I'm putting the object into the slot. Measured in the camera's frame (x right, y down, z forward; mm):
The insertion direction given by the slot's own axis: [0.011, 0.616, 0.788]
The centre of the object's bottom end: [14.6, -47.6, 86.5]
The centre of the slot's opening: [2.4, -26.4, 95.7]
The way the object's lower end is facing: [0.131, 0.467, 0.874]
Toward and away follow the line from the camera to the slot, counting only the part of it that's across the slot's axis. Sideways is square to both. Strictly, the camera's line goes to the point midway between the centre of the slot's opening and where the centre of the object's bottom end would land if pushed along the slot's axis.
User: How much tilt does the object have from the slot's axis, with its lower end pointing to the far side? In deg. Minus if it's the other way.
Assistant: 10.5
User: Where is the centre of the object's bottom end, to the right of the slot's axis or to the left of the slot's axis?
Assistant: right
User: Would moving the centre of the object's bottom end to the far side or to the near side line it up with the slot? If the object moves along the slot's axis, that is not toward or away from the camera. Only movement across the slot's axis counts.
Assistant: near side
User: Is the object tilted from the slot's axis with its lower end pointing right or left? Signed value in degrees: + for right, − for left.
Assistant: 6.0
